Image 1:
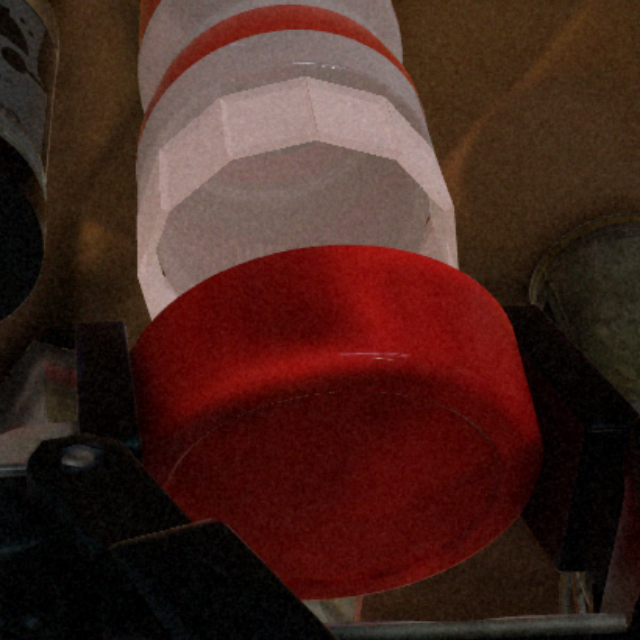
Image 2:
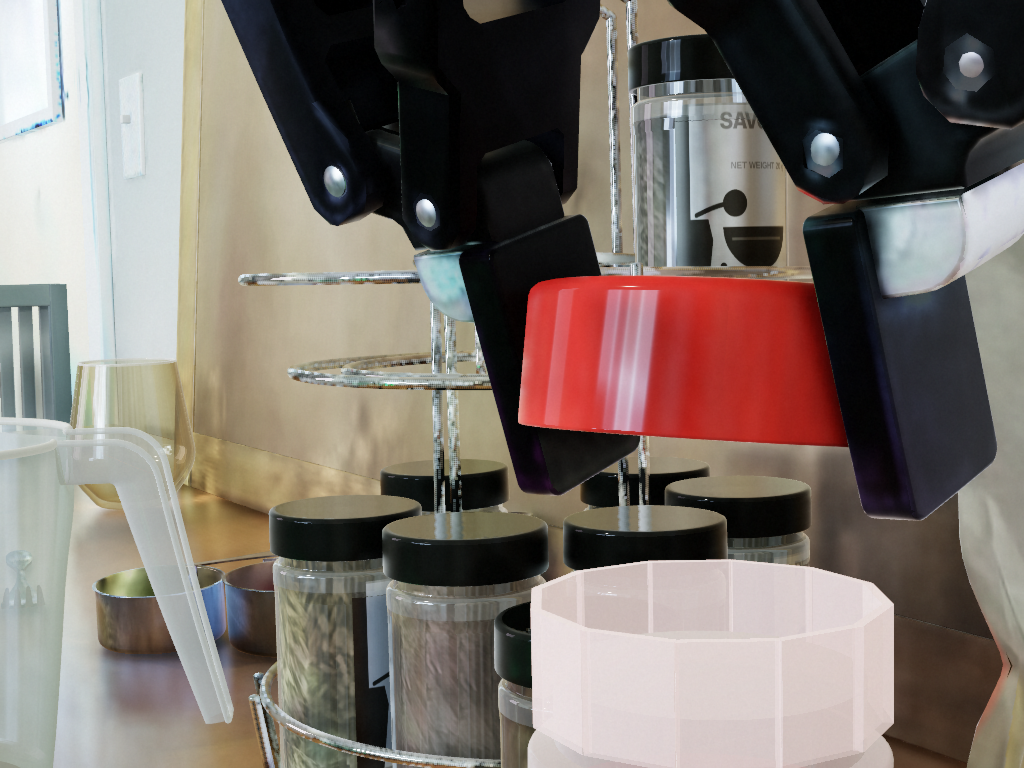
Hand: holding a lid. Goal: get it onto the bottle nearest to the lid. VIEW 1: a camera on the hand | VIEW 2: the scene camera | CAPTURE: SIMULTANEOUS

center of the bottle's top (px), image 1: x=297, y=275
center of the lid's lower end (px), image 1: x=314, y=388
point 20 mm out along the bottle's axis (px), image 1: x=312, y=362
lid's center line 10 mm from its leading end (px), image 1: x=322, y=444
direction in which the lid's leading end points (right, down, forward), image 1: [0.01, -0.79, 0.62]
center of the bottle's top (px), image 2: x=706, y=596
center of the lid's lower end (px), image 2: x=719, y=435
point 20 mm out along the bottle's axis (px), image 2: x=705, y=447
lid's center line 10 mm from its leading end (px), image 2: x=724, y=361
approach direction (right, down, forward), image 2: [0.02, 1.00, 0.08]
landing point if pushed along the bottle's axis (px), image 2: x=721, y=590
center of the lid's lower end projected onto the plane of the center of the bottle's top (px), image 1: x=298, y=296
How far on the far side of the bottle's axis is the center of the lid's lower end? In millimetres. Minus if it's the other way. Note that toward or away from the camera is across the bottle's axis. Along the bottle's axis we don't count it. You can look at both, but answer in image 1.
3.9
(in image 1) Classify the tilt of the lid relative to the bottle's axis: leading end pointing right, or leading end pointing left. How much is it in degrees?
1 degree right
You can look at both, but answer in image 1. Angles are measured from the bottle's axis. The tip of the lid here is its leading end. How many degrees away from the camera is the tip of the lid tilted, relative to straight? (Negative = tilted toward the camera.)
-7°
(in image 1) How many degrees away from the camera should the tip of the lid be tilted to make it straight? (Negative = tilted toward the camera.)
7°
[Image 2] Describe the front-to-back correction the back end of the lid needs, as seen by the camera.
Leaning toward the camera
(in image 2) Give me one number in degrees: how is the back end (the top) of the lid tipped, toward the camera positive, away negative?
-5°
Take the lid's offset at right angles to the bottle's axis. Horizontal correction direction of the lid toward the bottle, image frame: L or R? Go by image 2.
L
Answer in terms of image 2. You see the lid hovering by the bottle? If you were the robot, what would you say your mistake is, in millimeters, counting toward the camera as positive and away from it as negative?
-3.4 mm
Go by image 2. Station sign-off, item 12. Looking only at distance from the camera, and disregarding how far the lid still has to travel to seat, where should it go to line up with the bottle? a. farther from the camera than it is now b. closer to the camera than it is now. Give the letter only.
b
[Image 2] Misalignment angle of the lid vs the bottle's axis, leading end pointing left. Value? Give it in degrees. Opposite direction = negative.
4
